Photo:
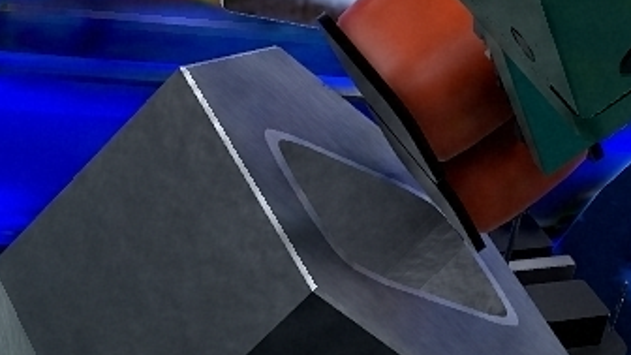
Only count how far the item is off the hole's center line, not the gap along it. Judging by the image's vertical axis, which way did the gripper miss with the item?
Up
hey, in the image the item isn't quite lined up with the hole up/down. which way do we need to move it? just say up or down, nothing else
down
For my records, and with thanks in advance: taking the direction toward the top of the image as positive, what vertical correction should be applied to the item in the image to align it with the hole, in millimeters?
-11.2 mm
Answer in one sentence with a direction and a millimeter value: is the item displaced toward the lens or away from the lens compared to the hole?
It is displaced 2.2 mm toward the lens.
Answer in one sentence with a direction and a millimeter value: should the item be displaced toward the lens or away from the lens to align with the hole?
It should be displaced 2.2 mm away from the lens.
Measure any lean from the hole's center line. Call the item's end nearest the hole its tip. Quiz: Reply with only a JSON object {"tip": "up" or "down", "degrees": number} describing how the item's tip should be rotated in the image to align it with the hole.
{"tip": "down", "degrees": 7}
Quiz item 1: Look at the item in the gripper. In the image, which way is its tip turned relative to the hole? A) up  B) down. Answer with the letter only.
A
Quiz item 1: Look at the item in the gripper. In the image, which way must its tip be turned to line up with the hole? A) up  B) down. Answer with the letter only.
B
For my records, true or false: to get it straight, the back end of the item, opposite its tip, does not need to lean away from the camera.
True
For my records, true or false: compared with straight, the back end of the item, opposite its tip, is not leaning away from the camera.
False
